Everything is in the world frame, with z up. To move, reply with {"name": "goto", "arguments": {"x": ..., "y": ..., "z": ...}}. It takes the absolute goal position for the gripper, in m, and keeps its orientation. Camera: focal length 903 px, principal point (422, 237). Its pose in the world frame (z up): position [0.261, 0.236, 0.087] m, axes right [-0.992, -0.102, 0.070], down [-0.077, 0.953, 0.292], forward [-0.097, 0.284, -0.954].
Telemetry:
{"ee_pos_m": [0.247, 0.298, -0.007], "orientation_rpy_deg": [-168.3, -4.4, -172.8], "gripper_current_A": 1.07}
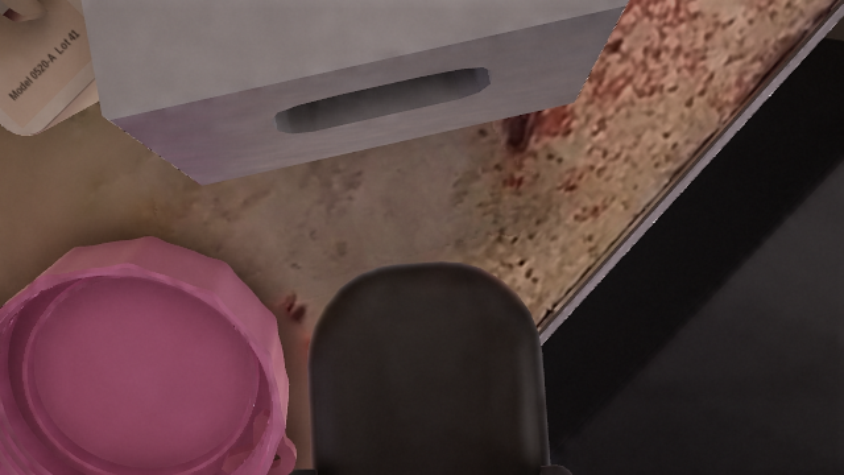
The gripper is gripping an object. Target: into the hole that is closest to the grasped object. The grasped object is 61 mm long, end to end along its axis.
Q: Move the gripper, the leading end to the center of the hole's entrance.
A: {"name": "goto", "arguments": {"x": 0.253, "y": 0.281, "z": -0.026}}

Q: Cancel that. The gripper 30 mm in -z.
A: {"name": "goto", "arguments": {"x": 0.247, "y": 0.298, "z": -0.037}}

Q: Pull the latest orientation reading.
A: [-168.3, -4.4, -172.8]
